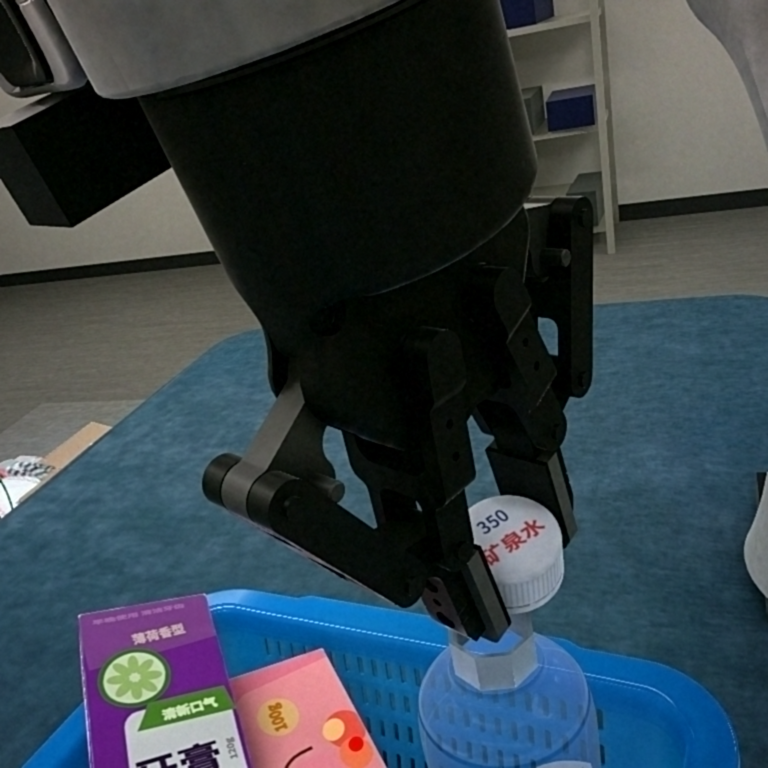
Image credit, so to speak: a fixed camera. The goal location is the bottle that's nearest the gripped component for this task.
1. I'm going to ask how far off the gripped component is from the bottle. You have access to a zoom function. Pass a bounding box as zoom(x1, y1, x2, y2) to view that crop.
zoom(400, 490, 620, 710)
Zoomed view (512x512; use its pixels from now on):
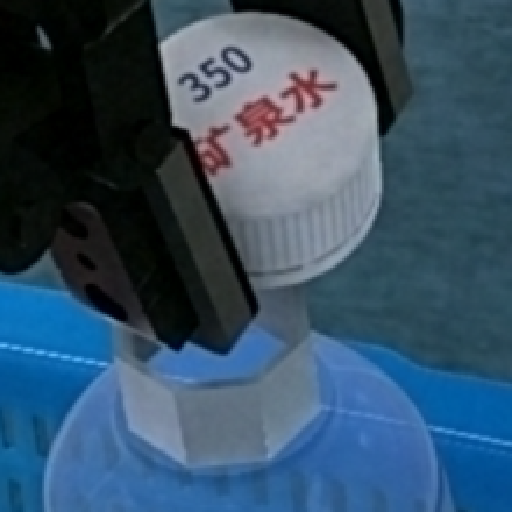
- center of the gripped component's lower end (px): [255, 181]
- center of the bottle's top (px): [208, 315]
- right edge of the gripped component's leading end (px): [378, 165]
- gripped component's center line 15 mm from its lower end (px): [248, 113]
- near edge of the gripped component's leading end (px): [274, 288]
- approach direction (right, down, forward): [0.19, 0.89, 0.42]
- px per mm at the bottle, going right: 7.6
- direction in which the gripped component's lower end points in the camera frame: [0.17, 0.74, 0.65]
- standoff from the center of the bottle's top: 11.4 mm
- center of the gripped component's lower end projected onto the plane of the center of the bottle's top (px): [266, 246]
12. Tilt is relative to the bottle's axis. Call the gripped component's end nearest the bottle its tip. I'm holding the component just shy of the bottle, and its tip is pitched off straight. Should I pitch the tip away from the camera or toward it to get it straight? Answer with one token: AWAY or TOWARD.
TOWARD
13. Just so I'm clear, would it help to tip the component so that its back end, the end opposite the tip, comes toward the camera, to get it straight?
No
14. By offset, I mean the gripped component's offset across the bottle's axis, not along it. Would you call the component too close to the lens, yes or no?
No
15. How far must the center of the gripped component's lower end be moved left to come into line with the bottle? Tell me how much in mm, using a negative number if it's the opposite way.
9.1
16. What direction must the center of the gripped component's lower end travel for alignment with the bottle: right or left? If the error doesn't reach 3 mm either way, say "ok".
left
